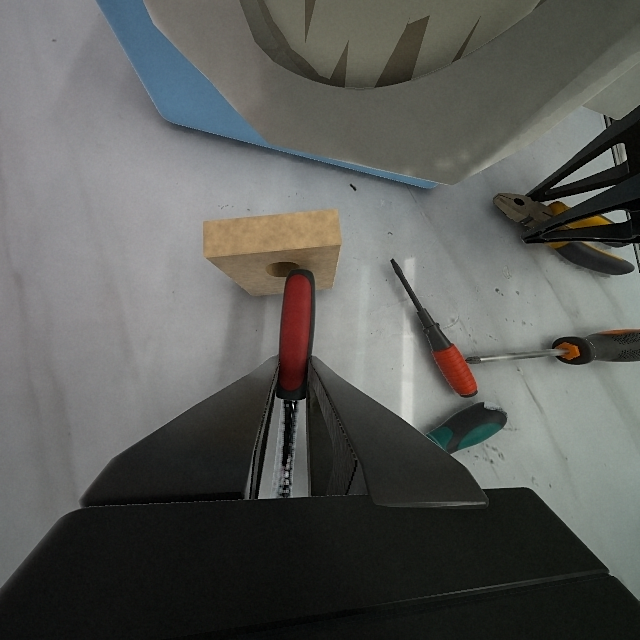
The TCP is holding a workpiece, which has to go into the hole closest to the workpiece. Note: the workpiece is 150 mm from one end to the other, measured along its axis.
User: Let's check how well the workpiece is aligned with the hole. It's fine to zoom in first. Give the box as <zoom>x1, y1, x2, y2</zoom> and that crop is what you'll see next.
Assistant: <zoom>180, 210, 370, 400</zoom>
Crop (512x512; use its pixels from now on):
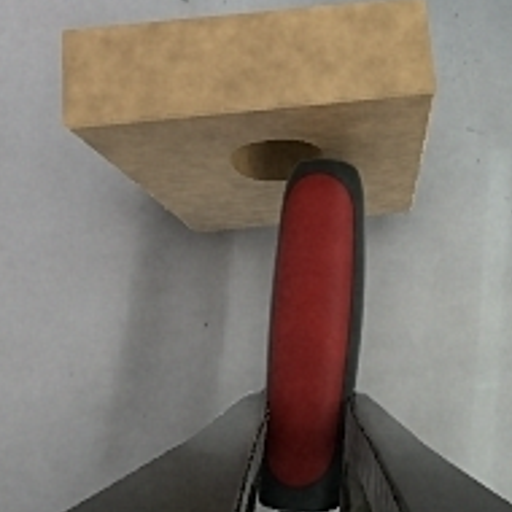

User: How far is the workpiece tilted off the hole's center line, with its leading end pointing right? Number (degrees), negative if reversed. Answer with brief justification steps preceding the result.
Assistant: Leading end at (328, 163)
50 mm back along its center line: (304, 406)
If it were straight, that would be at (351, 405)
The difference has a component of 46.5 px left
At about 5.19 px/mm, that's 46.5 / 5.19 = 9.0 mm
Its back end leans asin(9.0 / 50) = 10° that way, so its leading end points right
Answer: 10

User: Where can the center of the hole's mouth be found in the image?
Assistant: (279, 162)

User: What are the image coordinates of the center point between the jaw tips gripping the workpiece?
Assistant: (306, 421)

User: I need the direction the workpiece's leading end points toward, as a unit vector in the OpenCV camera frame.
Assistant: [0.08, -0.98, 0.17]

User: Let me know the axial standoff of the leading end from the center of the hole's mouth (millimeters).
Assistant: 0.9 mm

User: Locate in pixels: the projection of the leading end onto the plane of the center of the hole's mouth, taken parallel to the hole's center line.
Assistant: (327, 159)
